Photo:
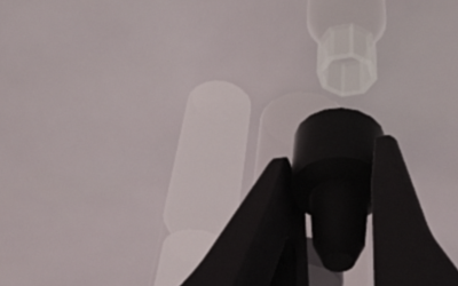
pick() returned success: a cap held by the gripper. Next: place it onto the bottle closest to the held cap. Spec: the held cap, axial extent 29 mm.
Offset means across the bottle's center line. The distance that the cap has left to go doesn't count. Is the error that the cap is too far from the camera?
No
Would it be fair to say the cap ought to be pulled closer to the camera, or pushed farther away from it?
pushed
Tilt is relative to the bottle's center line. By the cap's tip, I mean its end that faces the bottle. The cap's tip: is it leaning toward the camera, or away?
away
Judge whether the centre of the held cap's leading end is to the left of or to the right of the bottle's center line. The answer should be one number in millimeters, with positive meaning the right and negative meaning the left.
-2
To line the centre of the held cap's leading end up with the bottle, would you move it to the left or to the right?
Right
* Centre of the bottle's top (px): [346, 75]
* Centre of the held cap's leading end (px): [339, 140]
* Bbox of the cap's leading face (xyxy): [294, 107, 385, 171]
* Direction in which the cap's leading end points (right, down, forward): [-0.01, -0.66, 0.76]
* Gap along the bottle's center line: 24 mm
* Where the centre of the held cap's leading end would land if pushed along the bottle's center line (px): [339, 60]
